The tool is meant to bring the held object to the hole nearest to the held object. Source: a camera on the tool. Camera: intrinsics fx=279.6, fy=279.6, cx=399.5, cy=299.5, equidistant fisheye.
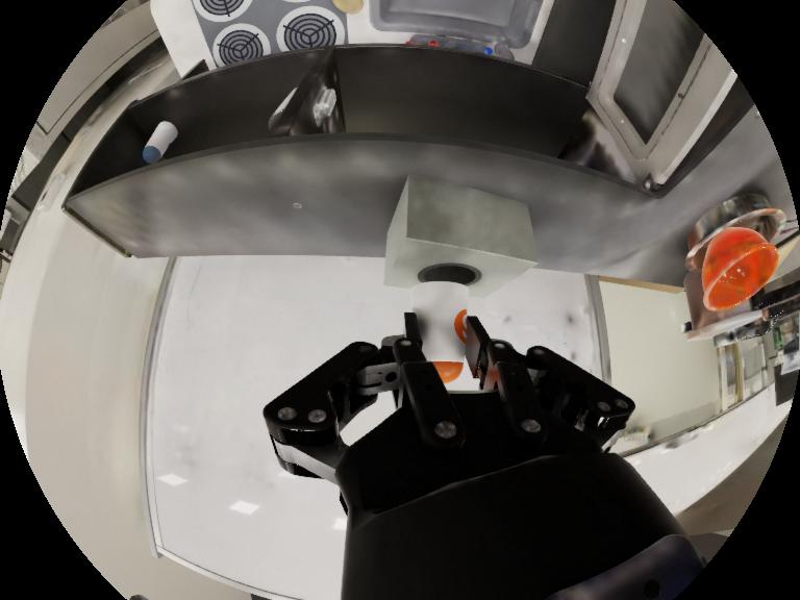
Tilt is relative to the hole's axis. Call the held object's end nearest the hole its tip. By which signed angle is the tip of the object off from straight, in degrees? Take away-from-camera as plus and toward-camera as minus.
-3.7°
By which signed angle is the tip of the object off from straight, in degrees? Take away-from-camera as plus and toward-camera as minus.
-3.7°
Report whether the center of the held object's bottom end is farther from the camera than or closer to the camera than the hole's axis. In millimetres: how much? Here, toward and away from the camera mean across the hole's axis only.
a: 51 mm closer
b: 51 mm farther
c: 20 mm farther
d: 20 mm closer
d
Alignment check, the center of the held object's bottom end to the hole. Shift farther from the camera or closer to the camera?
Farther
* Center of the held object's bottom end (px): (439, 290)
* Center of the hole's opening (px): (449, 277)
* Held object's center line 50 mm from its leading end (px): (438, 371)
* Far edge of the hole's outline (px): (449, 286)
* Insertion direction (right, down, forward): [0.04, -0.95, 0.31]
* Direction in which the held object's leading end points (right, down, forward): [0.04, -0.97, 0.25]
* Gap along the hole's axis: 17 mm
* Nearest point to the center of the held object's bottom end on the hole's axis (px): (450, 300)
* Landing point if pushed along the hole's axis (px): (439, 265)
